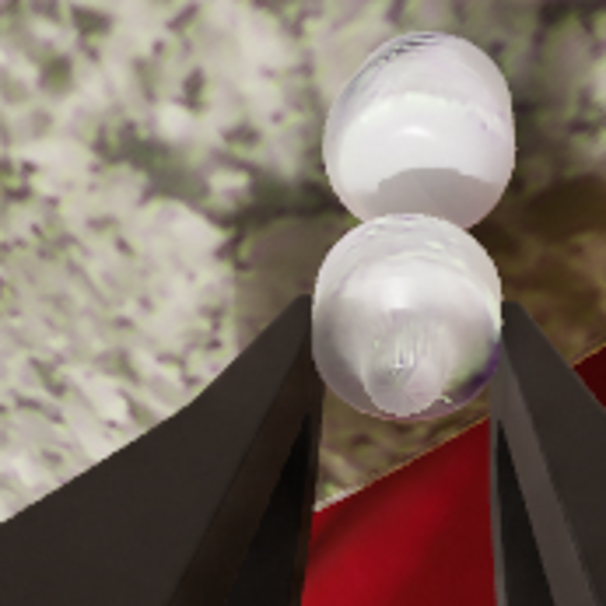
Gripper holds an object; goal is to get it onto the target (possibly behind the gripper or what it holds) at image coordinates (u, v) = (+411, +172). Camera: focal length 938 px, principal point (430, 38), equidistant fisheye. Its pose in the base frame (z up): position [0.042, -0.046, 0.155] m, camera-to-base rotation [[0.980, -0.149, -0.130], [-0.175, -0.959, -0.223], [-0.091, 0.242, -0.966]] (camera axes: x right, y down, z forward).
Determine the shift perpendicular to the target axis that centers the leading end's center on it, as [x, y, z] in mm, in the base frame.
[-0.8, 7.3, 0.0]
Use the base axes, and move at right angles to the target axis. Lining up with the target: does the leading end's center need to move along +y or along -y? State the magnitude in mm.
+y, 7 mm
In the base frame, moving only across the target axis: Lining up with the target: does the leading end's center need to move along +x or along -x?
-x
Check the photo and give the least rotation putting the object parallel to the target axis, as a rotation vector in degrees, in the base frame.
[-1, -4, 0]
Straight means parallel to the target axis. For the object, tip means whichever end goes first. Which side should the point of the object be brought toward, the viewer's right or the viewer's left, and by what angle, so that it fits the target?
The viewer's right, 4.5°
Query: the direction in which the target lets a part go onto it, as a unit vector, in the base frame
[0.00, 0.00, -1.00]
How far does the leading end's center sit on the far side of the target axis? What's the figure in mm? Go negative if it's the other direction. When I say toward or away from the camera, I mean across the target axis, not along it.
+6
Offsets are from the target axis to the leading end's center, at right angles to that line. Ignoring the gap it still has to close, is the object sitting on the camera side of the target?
No
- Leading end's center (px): (409, 292)
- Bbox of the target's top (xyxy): [353, 117, 470, 225]
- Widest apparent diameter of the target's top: 118 px
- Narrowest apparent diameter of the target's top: 107 px
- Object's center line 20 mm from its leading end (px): (403, 384)
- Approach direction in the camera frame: [0.09, -0.24, 0.97]
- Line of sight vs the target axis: 23.1°
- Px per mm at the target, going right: 6.9
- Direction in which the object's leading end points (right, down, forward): [0.01, -0.25, 0.97]
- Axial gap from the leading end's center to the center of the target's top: 22 mm
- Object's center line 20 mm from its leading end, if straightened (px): (387, 383)
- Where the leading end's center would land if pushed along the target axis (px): (426, 217)
